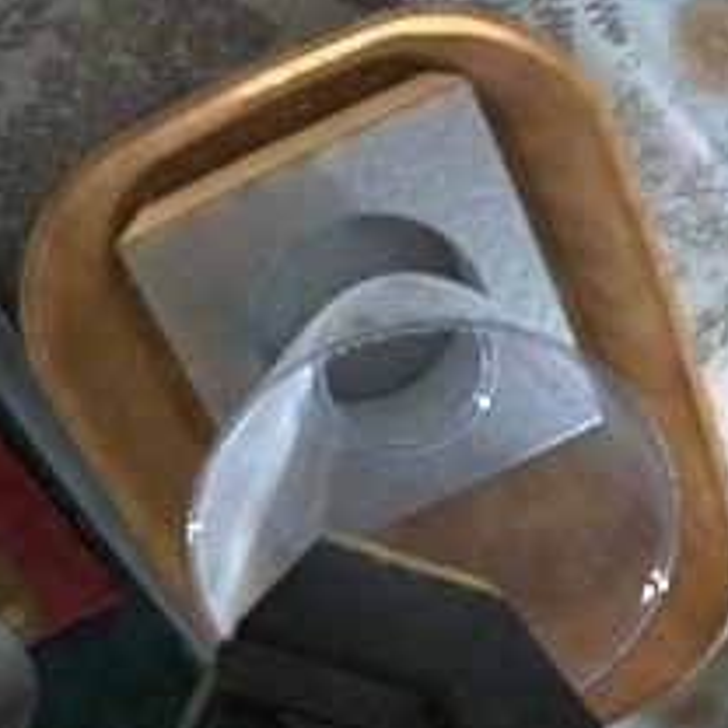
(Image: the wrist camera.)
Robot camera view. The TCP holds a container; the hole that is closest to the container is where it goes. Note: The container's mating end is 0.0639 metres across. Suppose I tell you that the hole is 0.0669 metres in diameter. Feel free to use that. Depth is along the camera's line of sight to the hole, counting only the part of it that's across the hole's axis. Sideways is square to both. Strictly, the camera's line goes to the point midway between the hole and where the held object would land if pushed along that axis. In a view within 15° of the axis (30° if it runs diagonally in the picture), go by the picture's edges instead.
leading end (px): (403, 366)
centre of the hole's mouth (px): (370, 337)
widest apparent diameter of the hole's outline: 250 px
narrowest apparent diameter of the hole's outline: 235 px
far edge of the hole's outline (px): (415, 440)
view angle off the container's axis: 20 degrees
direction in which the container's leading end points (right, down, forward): [-0.01, -0.26, 0.97]
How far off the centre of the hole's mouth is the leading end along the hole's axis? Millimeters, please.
Unclear from this far: roughly 0 to 16 mm. A closer look would settle it.
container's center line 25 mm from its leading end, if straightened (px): (420, 402)
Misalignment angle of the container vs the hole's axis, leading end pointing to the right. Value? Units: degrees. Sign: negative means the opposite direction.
+5
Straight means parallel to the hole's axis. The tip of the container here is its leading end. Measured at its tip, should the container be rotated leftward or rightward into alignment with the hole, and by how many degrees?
Leftward, 5°
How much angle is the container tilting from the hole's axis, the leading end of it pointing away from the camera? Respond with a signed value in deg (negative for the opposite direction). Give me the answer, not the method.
+3
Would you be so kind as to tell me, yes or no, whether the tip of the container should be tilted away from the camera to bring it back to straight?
No
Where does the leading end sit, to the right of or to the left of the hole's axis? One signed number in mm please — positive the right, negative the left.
+5.1
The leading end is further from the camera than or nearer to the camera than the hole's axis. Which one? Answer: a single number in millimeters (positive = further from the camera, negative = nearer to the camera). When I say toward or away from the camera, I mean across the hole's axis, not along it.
+9.7
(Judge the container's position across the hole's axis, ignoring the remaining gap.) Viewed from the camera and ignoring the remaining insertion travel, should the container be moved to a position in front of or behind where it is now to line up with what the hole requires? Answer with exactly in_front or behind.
in_front
